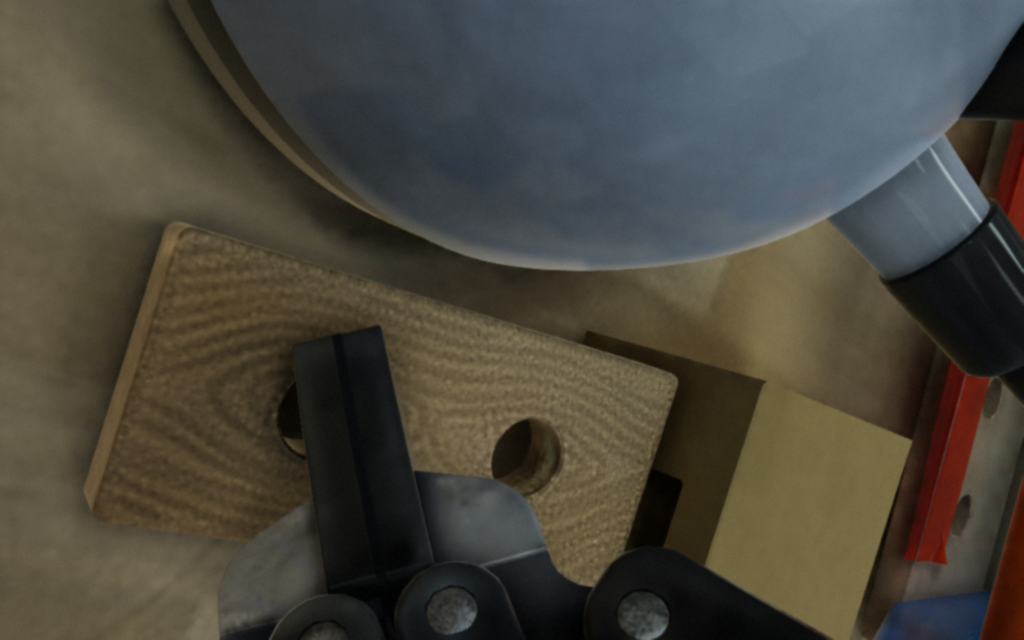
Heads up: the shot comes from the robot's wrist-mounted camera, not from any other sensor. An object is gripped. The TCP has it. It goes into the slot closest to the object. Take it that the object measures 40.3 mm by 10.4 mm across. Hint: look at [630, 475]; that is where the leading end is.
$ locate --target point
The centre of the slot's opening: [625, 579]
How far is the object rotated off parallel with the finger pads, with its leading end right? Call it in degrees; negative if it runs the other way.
+52
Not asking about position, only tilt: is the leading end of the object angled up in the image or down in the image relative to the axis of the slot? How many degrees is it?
0 deg
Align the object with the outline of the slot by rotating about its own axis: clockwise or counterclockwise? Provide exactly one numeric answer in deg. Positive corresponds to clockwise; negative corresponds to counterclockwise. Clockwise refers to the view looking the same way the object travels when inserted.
-2
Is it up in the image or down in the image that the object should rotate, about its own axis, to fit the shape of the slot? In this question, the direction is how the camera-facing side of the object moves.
up
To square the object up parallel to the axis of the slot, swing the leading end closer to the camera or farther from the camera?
farther
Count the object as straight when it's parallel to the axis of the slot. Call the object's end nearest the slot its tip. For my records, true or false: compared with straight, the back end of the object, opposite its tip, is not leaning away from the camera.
False
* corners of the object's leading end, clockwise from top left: [646, 364], [682, 377], [613, 591], [580, 568]
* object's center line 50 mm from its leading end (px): [389, 423]
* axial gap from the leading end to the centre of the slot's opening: 4.3 mm
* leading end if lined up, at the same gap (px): [610, 577]
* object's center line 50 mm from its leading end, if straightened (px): [425, 428]
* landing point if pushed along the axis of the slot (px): [644, 478]
